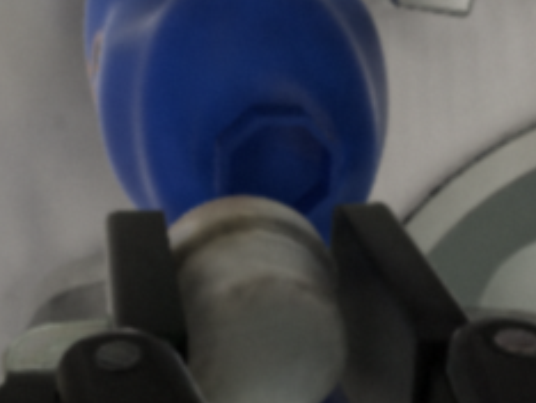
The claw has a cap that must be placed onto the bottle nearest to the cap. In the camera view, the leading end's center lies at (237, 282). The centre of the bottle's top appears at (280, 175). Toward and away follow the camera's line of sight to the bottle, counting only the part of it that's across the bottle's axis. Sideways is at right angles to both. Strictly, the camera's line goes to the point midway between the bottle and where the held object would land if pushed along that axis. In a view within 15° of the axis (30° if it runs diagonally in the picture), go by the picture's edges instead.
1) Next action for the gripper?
Shift the cap 12 mm to the right and 1 mm toward the viewer. Then guide it straight on.
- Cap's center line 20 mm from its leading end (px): (261, 341)
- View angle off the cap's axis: 22 degrees
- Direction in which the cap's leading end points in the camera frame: [0.00, -0.34, 0.94]
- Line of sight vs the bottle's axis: 19 degrees
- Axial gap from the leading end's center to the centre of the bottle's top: 31 mm
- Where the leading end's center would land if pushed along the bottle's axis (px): (212, 210)
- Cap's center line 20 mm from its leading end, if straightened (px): (259, 342)
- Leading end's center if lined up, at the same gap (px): (317, 242)
